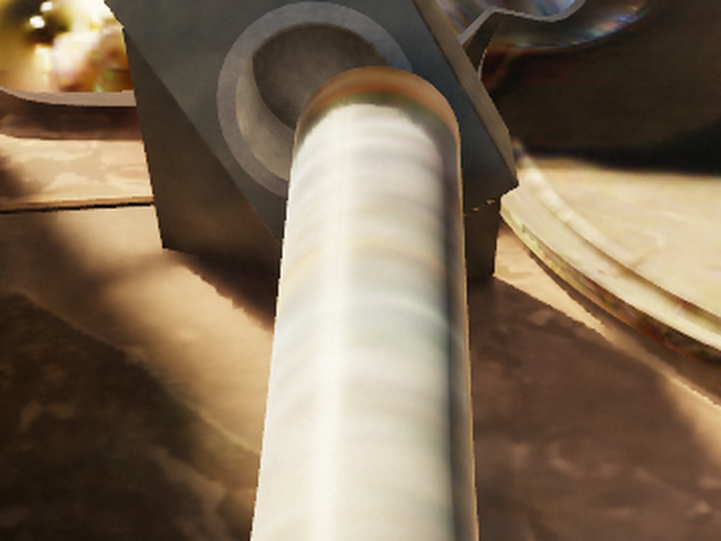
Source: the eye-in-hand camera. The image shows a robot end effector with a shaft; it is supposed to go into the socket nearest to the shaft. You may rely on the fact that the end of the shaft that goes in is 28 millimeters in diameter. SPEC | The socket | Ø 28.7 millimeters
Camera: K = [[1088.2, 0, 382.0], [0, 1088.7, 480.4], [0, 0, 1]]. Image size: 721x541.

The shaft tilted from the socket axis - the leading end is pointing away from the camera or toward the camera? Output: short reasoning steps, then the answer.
If it were straight, the shaft would be seen about 20° from end-on
It's seen about 32° from end-on
Its rear end leans 32 - 20 = 12° away from the camera, so its leading end points toward the camera
=> Toward
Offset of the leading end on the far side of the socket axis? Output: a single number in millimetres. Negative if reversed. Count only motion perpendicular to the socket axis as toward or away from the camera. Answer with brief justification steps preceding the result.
Leading end at (377, 140), socket at (318, 109)
Gap along the axis ≈ 5.5 mm
Pushed straight in, it lands at (378, 128)
Its miss has a component of 9.9 px away from the camera
Scale that way ≈ 5.69 px/mm
Offset = 9.9 / 5.69 = 1.7 mm
=> 1.7
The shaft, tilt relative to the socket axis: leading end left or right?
Left
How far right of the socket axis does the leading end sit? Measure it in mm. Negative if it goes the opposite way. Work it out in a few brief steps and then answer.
Leading end at (377, 140), socket at (318, 109)
Gap along the axis ≈ 5.5 mm
Pushed straight in, it lands at (378, 128)
Its miss has a component of 62.1 px right
Scale that way ≈ 5.74 px/mm
Offset = 62.1 / 5.74 = 10.8 mm
=> 10.8
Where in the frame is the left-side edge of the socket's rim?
(235, 95)
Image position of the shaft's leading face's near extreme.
(390, 64)
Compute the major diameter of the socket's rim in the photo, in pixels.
169
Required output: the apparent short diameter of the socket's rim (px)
161
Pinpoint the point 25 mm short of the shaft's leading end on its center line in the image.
(374, 229)
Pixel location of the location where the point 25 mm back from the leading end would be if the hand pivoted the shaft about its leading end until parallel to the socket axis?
(373, 197)
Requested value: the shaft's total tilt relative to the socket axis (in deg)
12
